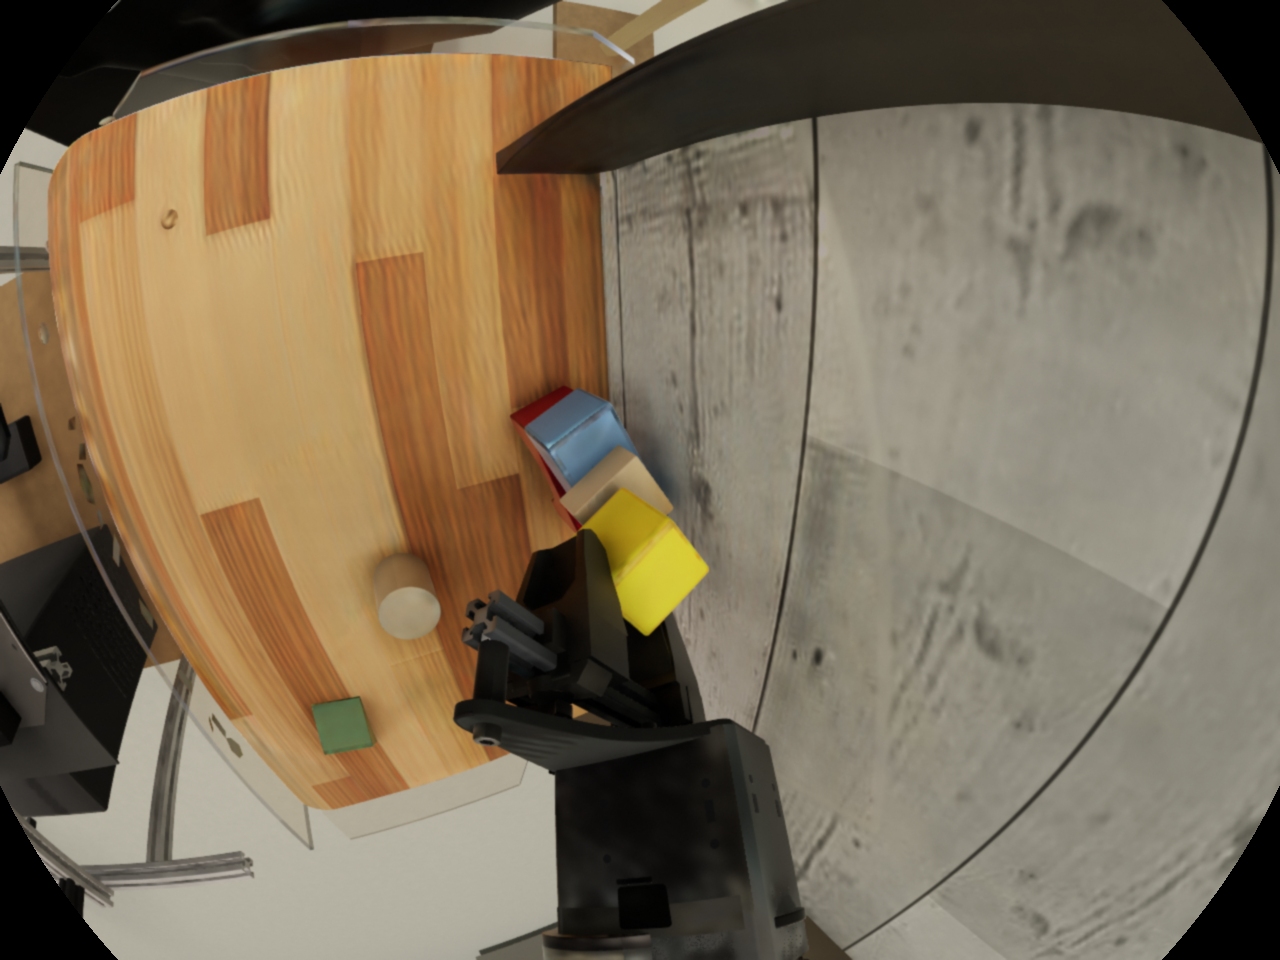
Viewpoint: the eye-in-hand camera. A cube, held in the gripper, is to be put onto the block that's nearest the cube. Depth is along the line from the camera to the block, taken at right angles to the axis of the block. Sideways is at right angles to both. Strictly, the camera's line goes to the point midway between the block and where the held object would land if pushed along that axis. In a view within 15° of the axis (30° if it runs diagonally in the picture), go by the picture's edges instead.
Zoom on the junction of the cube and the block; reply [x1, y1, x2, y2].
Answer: [470, 410, 720, 660]
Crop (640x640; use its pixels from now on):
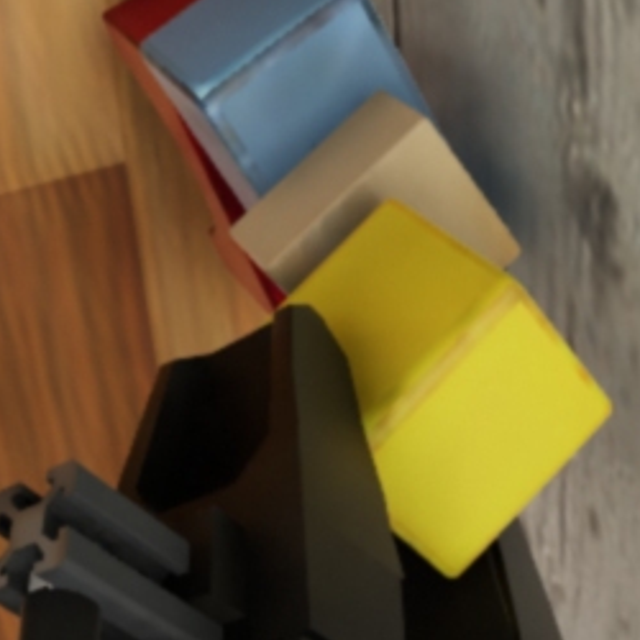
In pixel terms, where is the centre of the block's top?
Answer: (403, 261)
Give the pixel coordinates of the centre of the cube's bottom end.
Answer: (363, 335)
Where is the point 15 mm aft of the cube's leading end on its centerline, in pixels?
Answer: (422, 387)
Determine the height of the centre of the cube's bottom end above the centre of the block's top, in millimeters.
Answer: 6.4
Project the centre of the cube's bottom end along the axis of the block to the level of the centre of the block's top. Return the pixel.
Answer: (341, 313)
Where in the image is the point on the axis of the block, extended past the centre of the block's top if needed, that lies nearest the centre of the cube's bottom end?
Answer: (427, 281)
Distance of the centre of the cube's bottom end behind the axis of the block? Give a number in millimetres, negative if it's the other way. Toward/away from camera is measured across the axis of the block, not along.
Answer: -2.1
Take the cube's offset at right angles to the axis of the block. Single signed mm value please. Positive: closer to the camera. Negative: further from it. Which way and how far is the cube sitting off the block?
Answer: 2.1
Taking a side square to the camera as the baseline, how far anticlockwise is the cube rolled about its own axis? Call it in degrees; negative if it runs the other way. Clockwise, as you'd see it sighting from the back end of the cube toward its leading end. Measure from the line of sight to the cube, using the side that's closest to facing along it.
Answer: -4
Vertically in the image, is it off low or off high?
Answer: Low
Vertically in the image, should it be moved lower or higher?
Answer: Higher
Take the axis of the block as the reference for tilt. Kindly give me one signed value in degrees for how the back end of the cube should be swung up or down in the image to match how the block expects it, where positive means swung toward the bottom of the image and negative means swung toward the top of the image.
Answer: +2°
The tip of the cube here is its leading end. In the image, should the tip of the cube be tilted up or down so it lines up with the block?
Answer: up
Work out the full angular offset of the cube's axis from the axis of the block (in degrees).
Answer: 2
